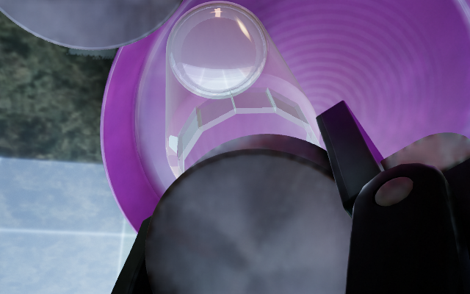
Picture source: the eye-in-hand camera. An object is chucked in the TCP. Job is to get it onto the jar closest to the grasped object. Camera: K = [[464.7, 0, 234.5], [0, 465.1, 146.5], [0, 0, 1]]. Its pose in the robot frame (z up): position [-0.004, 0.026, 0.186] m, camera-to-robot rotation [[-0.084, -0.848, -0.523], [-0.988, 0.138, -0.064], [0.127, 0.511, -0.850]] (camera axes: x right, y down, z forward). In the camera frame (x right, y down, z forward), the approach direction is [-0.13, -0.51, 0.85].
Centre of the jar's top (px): [251, 173]
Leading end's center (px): [269, 235]
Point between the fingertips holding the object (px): [263, 190]
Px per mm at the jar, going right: 4.0
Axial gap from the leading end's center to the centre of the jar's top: 22.8 mm
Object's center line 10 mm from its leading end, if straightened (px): [279, 271]
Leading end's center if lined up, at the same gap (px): [268, 235]
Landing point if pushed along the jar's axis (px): [252, 173]

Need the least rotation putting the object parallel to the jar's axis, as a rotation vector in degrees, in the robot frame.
[17, -20, 0]

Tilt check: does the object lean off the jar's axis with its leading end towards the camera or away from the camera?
Away

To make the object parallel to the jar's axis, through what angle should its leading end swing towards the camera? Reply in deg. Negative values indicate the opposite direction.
23

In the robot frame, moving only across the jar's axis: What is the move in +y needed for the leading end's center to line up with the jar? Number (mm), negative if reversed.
0.1

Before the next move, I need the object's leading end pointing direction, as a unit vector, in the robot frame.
[-0.34, -0.28, -0.90]

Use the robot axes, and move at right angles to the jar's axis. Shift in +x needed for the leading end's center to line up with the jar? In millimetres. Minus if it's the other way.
0.2

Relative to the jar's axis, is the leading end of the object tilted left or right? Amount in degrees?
13 degrees right

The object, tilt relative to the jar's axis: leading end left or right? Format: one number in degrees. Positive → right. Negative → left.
13
